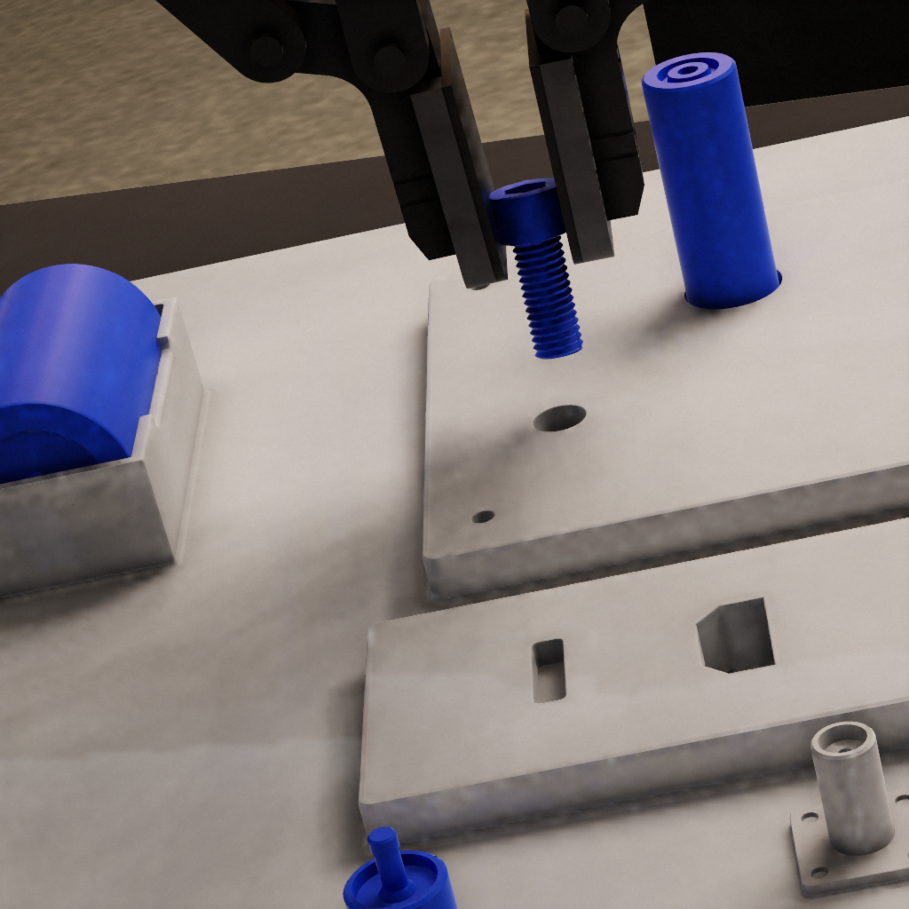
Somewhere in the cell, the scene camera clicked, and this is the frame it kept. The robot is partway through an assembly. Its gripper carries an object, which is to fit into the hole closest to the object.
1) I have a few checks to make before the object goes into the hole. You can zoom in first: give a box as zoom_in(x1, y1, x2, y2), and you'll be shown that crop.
zoom_in(410, 180, 770, 540)
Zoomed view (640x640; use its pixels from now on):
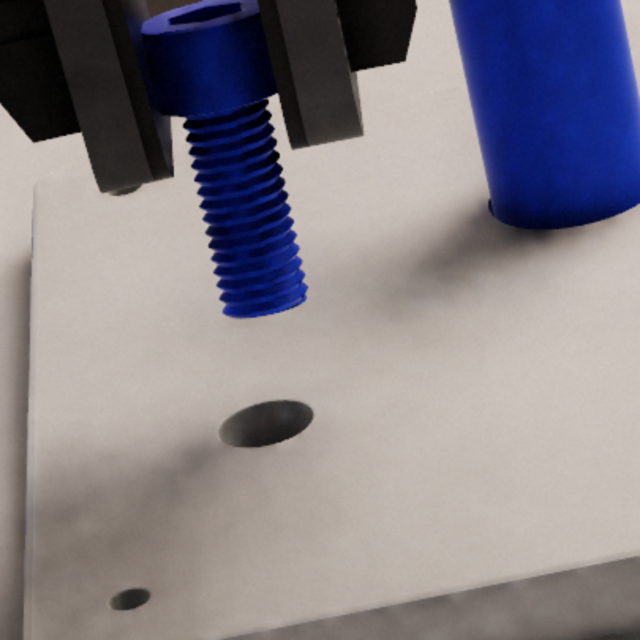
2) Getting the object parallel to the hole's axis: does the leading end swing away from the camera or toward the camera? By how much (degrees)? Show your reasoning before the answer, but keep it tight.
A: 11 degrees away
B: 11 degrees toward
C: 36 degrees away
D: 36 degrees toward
If it were straight, the object would be seen about 65° from end-on
It's seen about 76° from end-on
Its top leans 76 - 65 = 11° away from the camera, so its leading end points toward the camera
Answer: A
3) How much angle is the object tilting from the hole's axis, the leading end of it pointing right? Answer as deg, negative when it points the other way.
-1
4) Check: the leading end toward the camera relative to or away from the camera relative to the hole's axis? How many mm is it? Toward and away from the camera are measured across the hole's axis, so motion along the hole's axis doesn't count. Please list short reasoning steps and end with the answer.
Leading end at (266, 306), hole at (265, 423)
Gap along the axis ≈ 10.5 mm
Pushed straight in, it lands at (289, 405)
Its miss has a component of 11.6 px away from the camera
Scale that way ≈ 4.69 px/mm
Offset = 11.6 / 4.69 = 2.5 mm
Answer: Away, 2.5 mm
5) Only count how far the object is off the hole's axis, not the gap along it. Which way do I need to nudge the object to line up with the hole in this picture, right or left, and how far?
Left, 2.6 mm
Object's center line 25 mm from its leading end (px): (211, 46)
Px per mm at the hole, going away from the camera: 4.7
